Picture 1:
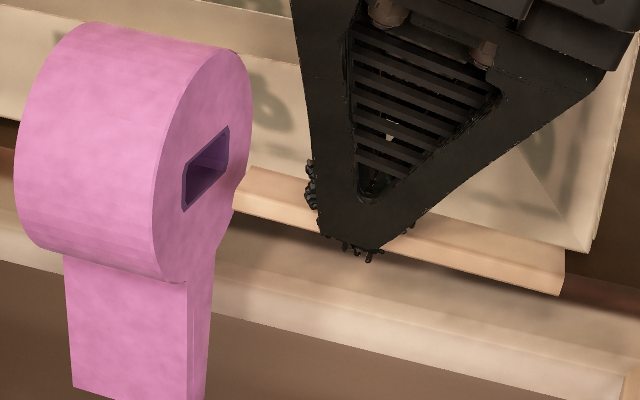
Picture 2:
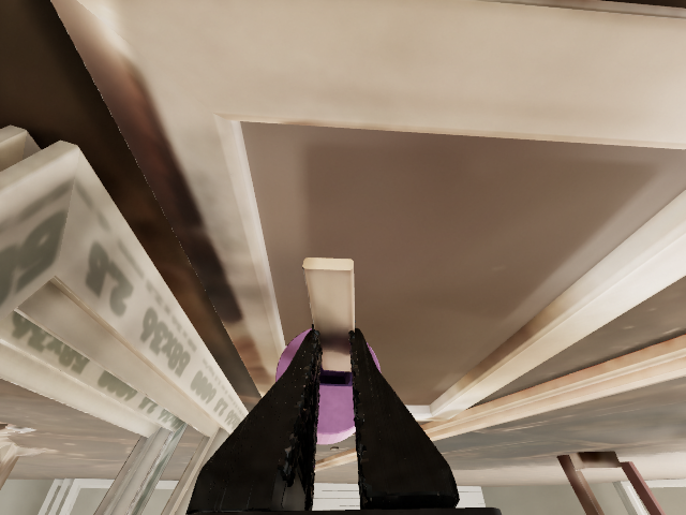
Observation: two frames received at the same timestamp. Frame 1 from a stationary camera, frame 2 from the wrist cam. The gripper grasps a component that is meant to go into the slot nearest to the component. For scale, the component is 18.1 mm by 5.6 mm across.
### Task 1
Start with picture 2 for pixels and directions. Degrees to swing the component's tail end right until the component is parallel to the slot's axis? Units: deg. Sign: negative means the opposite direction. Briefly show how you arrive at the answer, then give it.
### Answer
Leading end at (338, 365)
50 mm back along its center line: (333, 313)
If it were straight, that would be at (350, 324)
The difference has a component of 20.0 px left
At about 2.35 px/mm, that's 20.0 / 2.35 = 8.5 mm
Its tail end leans asin(8.5 / 50) = 10° that way, so its leading end points right
Answer: 10
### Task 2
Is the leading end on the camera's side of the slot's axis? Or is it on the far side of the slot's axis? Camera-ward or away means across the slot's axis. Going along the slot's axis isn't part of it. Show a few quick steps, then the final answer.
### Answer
Picture 2: leading end at (338, 365), slot at (329, 373)
Picture 1: leading end at (242, 186), slot at (206, 167)
Let g be the gap along the axis, d the offset away from picture 2's camera, and s the offset to the right in picture 2
s ≈ 4.0 mm
In picture 2 it looks 4.9 mm out along the axis: 0.31 g + 0.95 d - 0.03 s = 4.9
In picture 1 it looks 9.7 mm out along the axis: 0.93 g + 0.1 d - 0.35 s = 9.7
Solving: g = 11.8 mm, d = 1.4 mm
Answer: far side
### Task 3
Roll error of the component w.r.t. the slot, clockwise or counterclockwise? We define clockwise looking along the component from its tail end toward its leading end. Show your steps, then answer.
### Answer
Across its leading end, its midline runs from (322, 364) to (355, 367)
Matched to the slot, that would run from (322, 366) to (355, 365)
So it's rolled about 5° clockwise
Answer: clockwise
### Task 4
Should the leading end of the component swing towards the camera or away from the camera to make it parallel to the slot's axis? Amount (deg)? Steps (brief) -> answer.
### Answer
If it were straight, the component would be seen about 20° from end-on
It's seen about 25° from end-on
Its tail end leans 25 - 20 = 5° away from the camera, so its leading end points towards the camera
Answer: away, 5°
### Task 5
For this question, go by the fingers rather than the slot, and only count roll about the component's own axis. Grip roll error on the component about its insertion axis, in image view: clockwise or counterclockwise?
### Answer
clockwise
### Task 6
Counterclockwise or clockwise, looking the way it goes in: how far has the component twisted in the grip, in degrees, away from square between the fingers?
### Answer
clockwise, 6 degrees
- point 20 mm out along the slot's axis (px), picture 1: (279, 185)
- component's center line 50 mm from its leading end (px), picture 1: (438, 238)
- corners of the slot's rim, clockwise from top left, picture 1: (186, 166), (226, 129), (224, 169), (185, 208)
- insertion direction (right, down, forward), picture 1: [-0.94, -0.23, 0.27]
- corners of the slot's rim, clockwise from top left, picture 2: (309, 362), (349, 364), (350, 384), (307, 383)
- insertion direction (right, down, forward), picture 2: [-0.11, 0.63, 0.77]
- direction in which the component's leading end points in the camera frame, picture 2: [0.04, 0.71, 0.70]
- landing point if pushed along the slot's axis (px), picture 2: (336, 372)
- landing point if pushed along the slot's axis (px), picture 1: (199, 176)
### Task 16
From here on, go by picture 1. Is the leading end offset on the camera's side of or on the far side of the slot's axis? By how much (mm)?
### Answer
camera's side, 3.5 mm
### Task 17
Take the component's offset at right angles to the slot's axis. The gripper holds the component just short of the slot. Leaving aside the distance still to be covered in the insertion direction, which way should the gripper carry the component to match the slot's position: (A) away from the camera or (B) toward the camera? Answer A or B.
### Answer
A
